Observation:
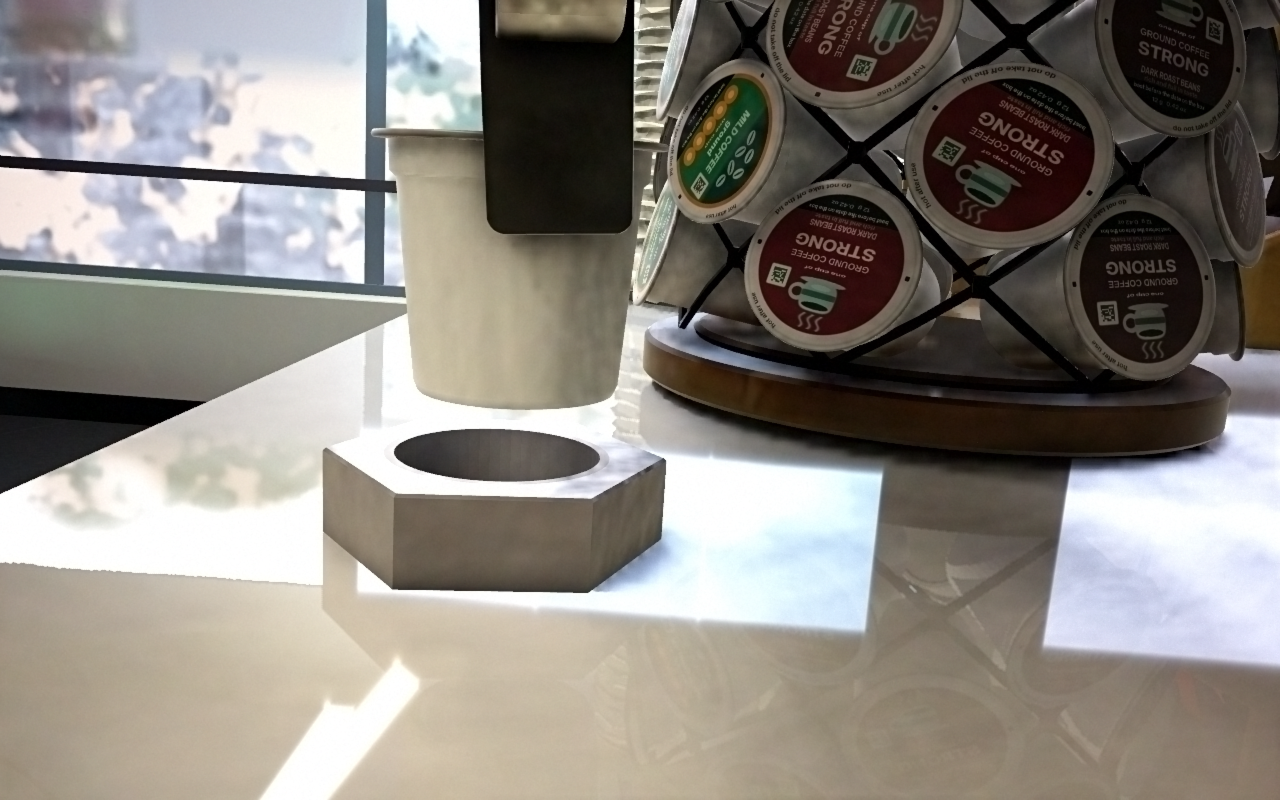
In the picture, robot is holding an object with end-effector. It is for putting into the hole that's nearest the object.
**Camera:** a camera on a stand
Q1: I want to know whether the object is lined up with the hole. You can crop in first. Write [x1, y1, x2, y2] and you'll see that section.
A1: [300, 170, 800, 670]
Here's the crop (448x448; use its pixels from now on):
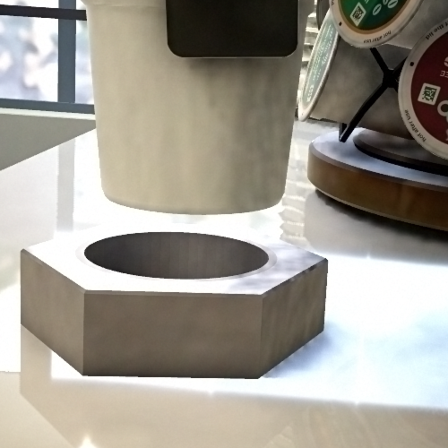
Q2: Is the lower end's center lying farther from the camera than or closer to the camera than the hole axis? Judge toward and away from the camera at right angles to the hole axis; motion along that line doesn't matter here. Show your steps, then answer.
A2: Lower end at (193, 197), hole at (177, 253)
Gap along the axis ≈ 14.7 mm
Pushed straight in, it lands at (190, 267)
Its miss has a component of 14.2 px closer to the camera
Scale that way ≈ 1.26 px/mm
Offset = 14.2 / 1.26 = 11.3 mm
Final answer: closer
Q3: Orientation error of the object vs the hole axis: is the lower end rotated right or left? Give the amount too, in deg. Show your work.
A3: Lower end at (193, 197)
20 mm back along its center line: (196, 98)
If it were straight, that would be at (197, 98)
The difference has a component of 1.4 px left
At about 5.09 px/mm, that's 1.4 / 5.09 = 0.3 mm
Its rear end leans asin(0.3 / 20) = 1° that way, so its lower end points right
Final answer: 1° right
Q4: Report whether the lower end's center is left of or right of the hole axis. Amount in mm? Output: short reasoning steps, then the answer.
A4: Lower end at (193, 197), hole at (177, 253)
Gap along the axis ≈ 14.7 mm
Pushed straight in, it lands at (190, 267)
Its miss has a component of 13.8 px right
Scale that way ≈ 4.78 px/mm
Offset = 13.8 / 4.78 = 2.9 mm
Final answer: 2.9 mm right
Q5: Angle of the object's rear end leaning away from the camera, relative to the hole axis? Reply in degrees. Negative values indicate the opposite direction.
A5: 0
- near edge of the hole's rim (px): (175, 279)
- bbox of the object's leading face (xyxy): [102, 180, 282, 217]
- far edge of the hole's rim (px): (178, 231)
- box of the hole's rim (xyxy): [84, 231, 267, 279]
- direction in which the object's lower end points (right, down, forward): [-0.05, 0.98, 0.21]
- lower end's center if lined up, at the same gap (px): (180, 186)
